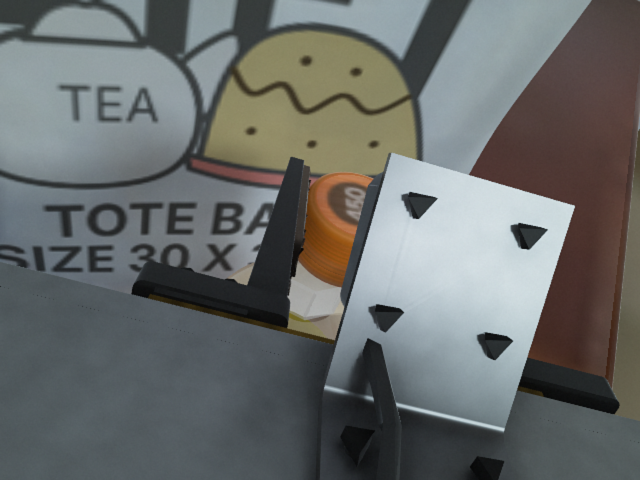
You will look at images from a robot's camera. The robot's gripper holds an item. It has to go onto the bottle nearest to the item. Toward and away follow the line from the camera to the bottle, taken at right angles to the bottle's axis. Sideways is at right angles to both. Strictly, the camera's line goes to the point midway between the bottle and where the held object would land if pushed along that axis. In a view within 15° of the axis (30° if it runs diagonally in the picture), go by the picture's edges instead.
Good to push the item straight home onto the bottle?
Not yet. Swing the item's back end 6 degrees to the near side, pivoting on its bottom. Move the item 5.4 mm left and 2.7 mm to the near side. Then slide it straight on.
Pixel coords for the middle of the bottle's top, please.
[317, 259]
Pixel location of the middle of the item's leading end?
[341, 248]
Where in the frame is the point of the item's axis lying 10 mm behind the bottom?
[350, 226]
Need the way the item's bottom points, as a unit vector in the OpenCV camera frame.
[-0.27, 0.67, 0.69]
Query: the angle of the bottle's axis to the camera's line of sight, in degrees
38 degrees
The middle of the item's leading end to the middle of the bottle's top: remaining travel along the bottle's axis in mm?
6.2 mm
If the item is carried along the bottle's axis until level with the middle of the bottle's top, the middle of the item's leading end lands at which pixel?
[335, 260]
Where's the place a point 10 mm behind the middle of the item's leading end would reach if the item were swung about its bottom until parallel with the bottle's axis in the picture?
[350, 228]
